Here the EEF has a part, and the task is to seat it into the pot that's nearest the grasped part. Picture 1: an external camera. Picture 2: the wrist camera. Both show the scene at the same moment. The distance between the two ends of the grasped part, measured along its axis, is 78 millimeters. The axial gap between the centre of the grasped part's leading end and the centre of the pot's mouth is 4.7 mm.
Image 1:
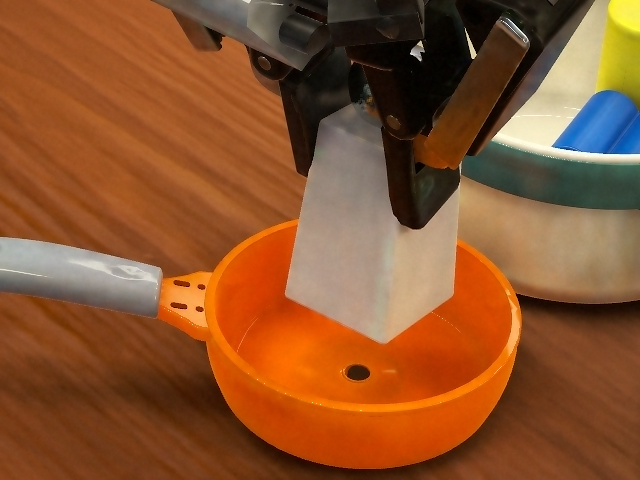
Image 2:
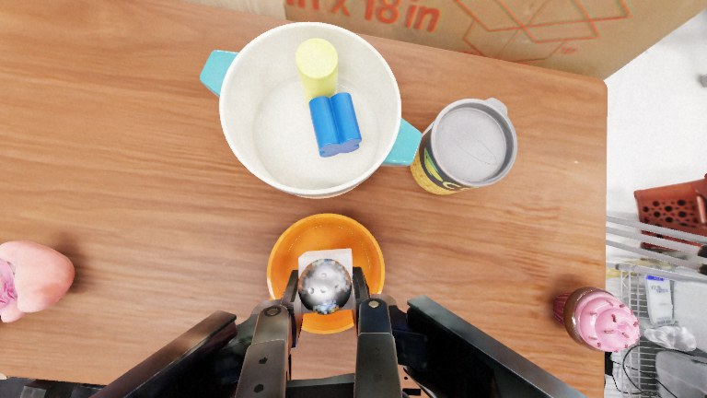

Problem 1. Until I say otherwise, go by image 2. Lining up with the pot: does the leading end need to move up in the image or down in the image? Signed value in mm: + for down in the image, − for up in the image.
-0.3

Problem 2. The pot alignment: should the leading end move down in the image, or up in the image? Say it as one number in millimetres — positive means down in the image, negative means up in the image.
-0.3

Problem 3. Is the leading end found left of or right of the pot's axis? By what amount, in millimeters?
Right, 2.2 mm

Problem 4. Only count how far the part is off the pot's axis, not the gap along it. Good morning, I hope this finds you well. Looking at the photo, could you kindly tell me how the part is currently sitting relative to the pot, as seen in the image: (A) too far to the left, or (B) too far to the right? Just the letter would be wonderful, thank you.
B

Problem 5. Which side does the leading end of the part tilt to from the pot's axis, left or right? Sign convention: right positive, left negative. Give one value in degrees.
+1.2

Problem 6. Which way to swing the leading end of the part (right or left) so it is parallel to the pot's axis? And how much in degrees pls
Left, 1.2°

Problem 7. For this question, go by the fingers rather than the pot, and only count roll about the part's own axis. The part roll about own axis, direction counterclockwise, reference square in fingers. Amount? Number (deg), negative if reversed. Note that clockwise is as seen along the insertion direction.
+1.4

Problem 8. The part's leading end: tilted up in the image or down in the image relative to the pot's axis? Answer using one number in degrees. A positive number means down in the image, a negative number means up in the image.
+5.4

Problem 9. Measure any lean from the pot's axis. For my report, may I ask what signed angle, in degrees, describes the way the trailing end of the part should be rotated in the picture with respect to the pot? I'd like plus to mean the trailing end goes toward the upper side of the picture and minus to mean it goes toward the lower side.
-5.4°
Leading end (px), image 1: (369, 297)
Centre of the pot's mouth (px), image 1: (363, 307)
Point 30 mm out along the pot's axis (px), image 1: (370, 220)
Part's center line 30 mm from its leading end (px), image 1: (381, 205)
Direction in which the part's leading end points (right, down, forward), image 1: [-0.10, 0.85, 0.52]
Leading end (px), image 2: (329, 273)
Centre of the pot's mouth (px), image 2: (327, 272)
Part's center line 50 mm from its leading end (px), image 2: (326, 281)
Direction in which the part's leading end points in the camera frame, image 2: [-0.06, 0.20, 0.98]
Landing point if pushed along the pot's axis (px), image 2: (329, 272)
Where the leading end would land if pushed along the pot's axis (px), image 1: (368, 310)

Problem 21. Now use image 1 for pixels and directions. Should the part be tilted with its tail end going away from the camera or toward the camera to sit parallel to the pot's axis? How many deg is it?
Toward, 5.0°
